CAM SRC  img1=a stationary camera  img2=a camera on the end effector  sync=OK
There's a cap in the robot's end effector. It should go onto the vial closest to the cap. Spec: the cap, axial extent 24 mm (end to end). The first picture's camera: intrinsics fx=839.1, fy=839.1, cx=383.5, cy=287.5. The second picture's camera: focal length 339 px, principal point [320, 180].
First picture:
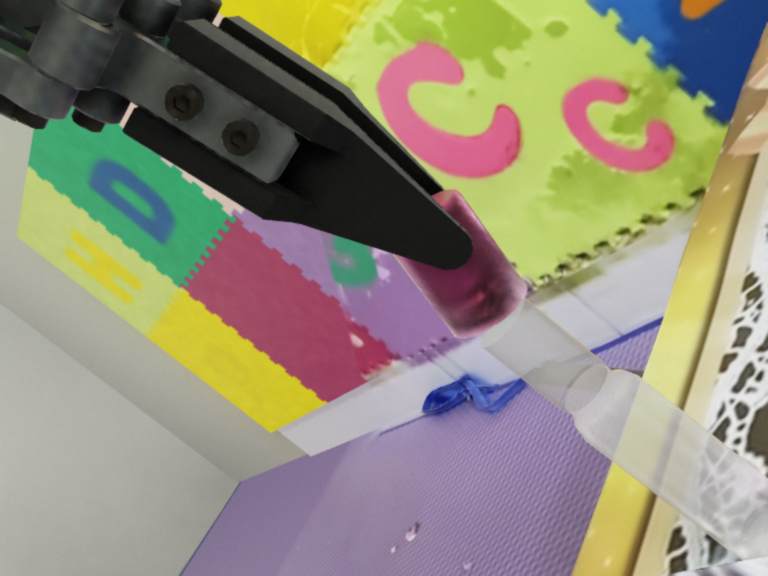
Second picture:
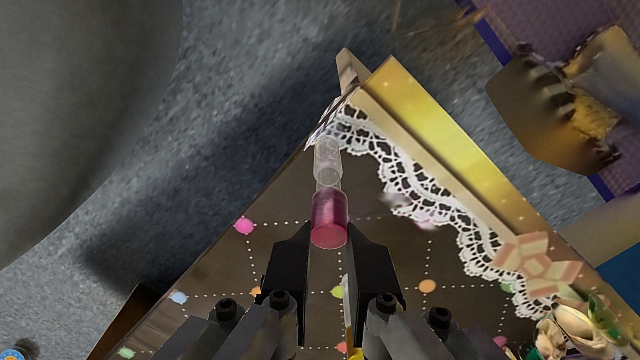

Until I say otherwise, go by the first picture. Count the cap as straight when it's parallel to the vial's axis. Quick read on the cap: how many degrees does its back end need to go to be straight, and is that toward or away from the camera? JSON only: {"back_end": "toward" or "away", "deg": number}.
{"back_end": "away", "deg": 4.7}

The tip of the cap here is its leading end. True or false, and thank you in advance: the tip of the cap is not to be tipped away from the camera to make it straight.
True

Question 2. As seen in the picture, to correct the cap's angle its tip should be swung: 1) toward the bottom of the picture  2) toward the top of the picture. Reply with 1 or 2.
2

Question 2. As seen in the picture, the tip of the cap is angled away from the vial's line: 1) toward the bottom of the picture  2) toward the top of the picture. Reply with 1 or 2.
1
